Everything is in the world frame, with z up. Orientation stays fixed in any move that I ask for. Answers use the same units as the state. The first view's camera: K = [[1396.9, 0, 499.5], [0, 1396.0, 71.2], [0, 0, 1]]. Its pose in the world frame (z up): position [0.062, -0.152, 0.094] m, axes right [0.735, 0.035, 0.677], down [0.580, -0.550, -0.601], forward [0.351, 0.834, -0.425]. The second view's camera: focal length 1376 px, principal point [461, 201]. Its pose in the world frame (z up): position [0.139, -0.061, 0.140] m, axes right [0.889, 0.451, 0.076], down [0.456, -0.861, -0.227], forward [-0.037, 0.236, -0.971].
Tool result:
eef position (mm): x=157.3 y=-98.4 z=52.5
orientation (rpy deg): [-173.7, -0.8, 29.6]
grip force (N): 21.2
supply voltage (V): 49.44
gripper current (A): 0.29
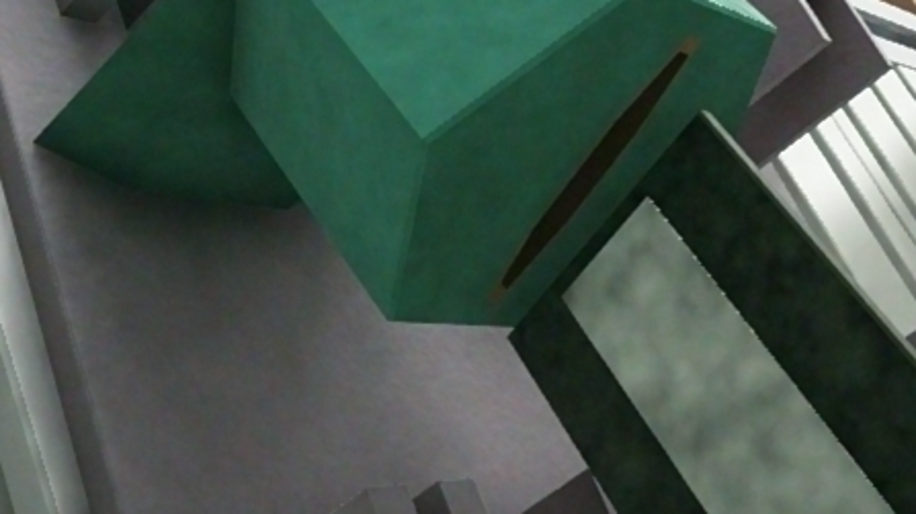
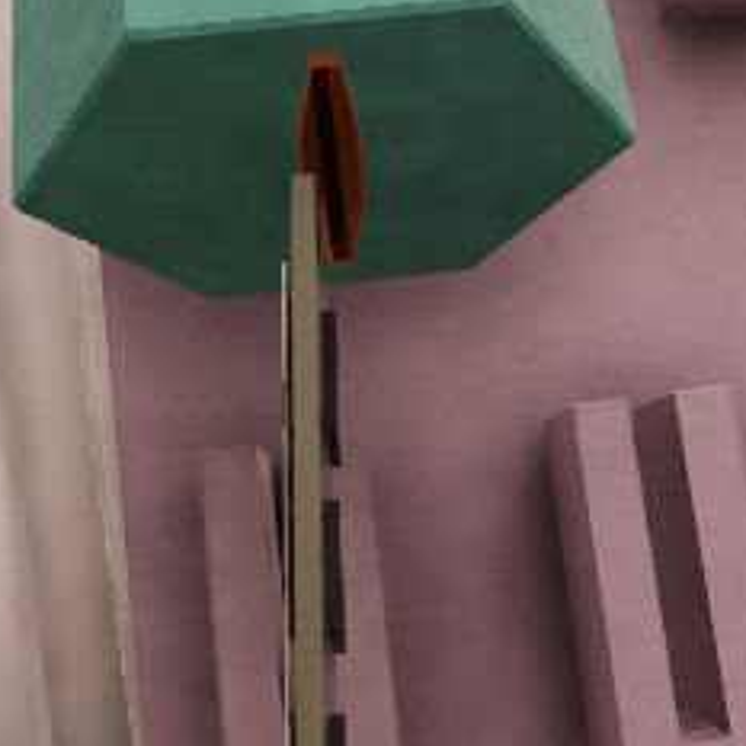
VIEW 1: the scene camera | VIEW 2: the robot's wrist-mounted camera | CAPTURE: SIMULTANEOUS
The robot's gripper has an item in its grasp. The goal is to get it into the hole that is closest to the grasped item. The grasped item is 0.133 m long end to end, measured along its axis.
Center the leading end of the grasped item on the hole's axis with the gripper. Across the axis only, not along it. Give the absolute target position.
x=159.0 y=-96.7 z=54.1
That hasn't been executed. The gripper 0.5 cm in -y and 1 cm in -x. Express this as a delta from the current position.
x=-10.0 y=-5.0 z=0.0
